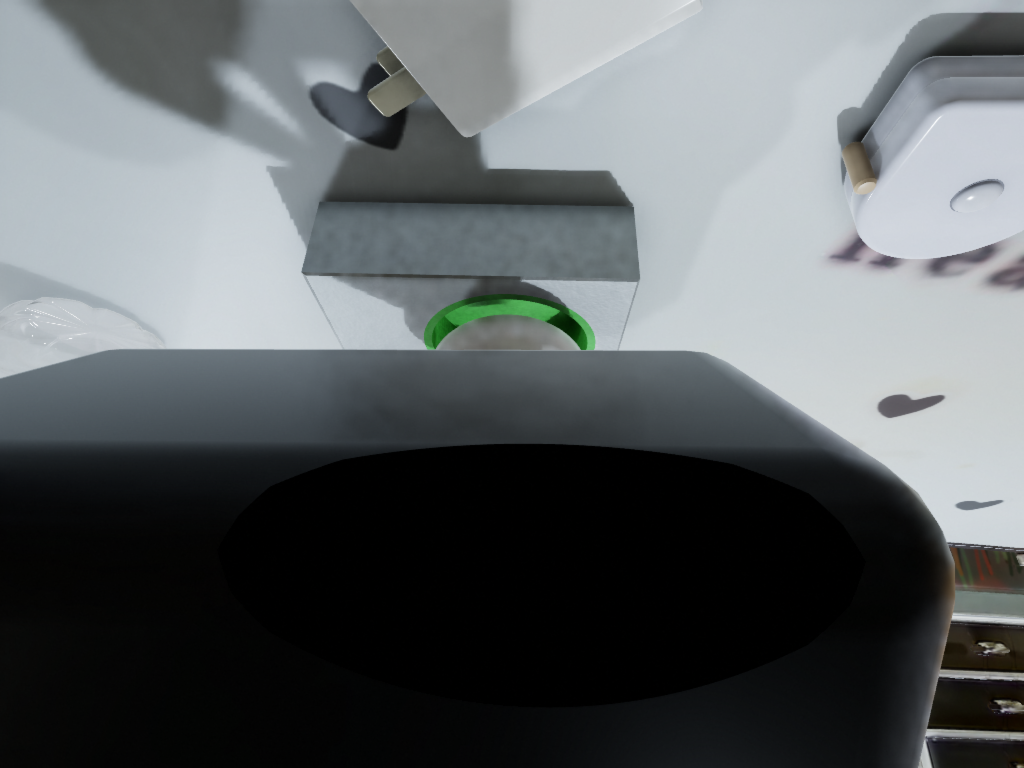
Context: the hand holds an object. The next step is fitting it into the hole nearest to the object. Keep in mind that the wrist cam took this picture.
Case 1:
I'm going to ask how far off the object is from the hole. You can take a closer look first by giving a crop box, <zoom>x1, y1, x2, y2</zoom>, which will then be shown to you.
<zoom>350, 220, 650, 520</zoom>
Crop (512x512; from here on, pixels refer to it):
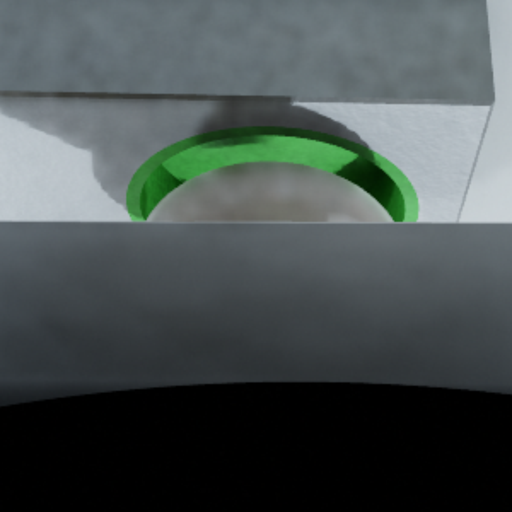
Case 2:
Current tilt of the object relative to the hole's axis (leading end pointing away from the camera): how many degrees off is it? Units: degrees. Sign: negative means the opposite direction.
19
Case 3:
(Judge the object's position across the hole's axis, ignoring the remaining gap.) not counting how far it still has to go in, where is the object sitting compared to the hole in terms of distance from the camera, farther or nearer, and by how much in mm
nearer, 3.2 mm
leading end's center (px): (271, 267)
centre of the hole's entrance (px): (272, 214)
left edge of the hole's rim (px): (140, 208)
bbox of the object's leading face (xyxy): [137, 159, 405, 357]
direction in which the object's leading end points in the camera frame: [0.03, -0.69, 0.72]
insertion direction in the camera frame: [0.03, -0.89, 0.46]
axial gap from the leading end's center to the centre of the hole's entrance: 13.6 mm
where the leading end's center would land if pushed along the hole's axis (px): (273, 205)
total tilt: 19°
